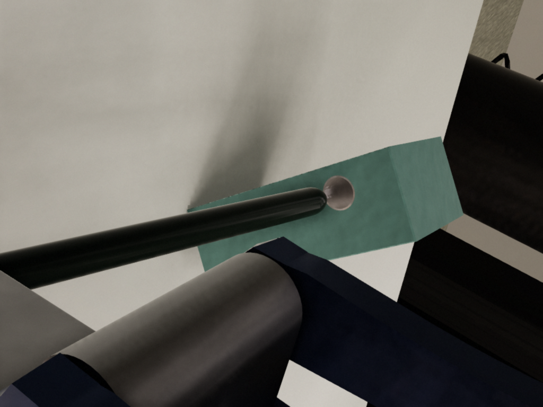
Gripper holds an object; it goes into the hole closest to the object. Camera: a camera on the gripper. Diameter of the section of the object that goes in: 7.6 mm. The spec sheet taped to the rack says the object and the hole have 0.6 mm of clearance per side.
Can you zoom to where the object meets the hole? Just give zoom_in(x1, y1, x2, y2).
zoom_in(260, 100, 390, 230)
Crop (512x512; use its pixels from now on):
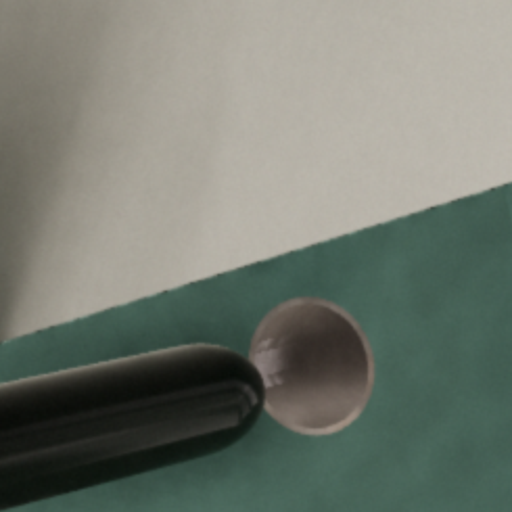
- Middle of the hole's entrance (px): [310, 366]
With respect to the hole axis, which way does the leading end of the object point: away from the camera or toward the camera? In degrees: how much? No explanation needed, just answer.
Toward, 8°
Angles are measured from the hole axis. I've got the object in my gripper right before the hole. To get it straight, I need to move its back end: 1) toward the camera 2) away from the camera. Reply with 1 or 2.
1
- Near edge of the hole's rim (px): [365, 349]
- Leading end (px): [249, 387]
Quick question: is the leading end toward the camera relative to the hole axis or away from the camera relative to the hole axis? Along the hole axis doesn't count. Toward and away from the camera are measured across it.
Away
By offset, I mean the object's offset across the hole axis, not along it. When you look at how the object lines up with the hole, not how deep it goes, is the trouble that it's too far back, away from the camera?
Yes
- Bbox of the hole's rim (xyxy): [254, 303, 368, 428]
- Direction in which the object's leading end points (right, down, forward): [0.65, -0.15, 0.74]
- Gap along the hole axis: 5.4 mm
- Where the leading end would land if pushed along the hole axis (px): [285, 376]
